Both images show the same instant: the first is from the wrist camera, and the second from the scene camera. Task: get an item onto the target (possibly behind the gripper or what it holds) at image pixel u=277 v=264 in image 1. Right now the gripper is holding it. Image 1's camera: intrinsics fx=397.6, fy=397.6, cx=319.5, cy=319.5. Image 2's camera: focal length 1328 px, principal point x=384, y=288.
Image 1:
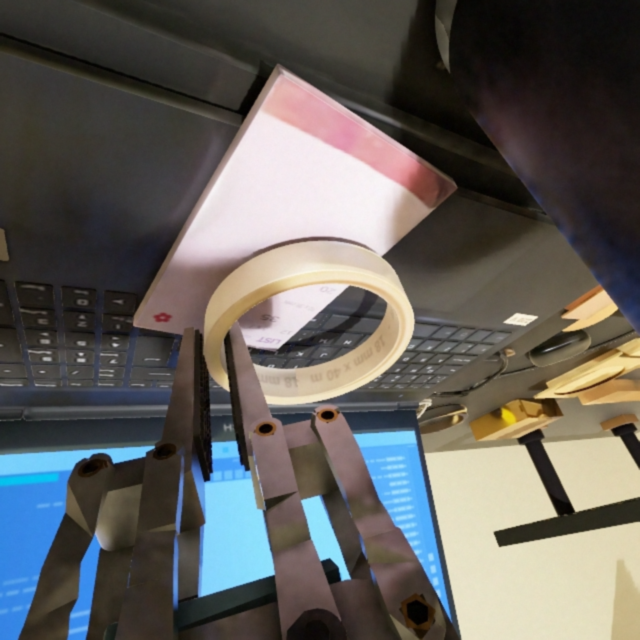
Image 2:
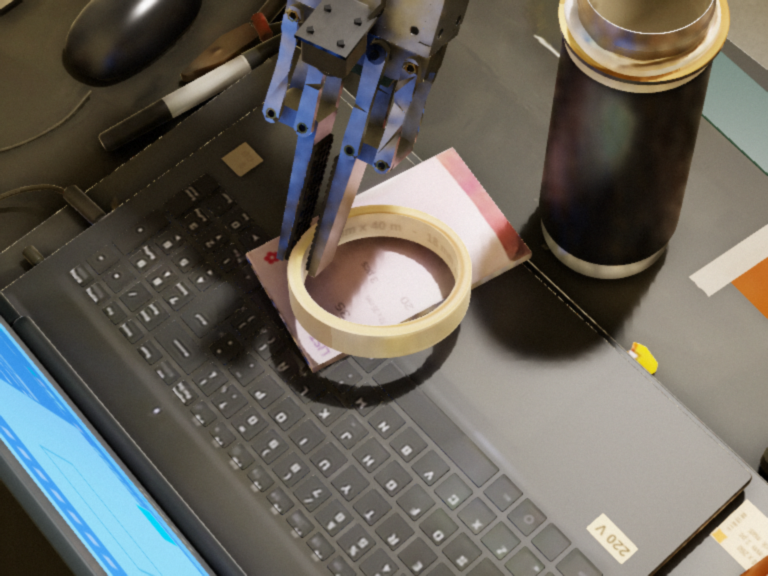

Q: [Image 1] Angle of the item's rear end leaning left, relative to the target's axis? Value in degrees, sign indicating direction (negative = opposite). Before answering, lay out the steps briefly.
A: Leading end at x=305, y=319
10 mm back along its center line: x=308, y=334
If it were straight, that would be at x=309, y=336
The difference has a component of 0.4 px left
At about 2.08 px/mm, that's 0.4 / 2.08 = 0.2 mm
Its rear end leans asin(0.2 / 10) = 1° that way, so its leading end points right
Answer: 1
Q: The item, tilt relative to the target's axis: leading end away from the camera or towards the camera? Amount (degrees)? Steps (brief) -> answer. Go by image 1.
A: If it were straight, the item would be seen about 58° from end-on
It's seen about 47° from end-on
Its rear end leans 58 - 47 = 11° towards the camera, so its leading end points away from the camera
Answer: away, 11°
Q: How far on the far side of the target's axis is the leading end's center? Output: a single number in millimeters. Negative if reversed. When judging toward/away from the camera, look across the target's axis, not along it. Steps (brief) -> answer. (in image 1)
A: Image 1: leading end at x=305, y=319, target at x=277, y=264
Image 2: leading end at x=379, y=290, target at x=386, y=252
Let g be the gap along the axis, d the offset away from image 1's camera, and s the offset to the right in image 1
s ≈ 7.8 mm
In image 1 it looks 28.7 mm out along the axis: 0.76 g + 0.65 d - 0.02 s = 28.7
In image 2 it looks -19.8 mm out along the axis: 0.5 g - 0.78 d - 0.37 s = -19.8
Solving: g = 12.5 mm, d = 29.7 mm
Answer: 29.7
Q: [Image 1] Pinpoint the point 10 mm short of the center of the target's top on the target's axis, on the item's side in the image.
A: x=280, y=282
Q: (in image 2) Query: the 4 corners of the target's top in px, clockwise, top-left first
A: x=241, y=252, x=454, y=145, x=532, y=253, x=312, y=370
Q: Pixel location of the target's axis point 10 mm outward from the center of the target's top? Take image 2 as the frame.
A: x=385, y=244
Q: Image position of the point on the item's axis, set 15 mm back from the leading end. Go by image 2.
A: x=379, y=272
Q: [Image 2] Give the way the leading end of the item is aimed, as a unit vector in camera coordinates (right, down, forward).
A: [0.01, 0.63, 0.78]
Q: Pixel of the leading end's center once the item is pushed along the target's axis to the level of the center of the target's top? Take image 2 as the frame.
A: x=381, y=301
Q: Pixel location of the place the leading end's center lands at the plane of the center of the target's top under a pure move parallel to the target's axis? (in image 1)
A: x=301, y=298
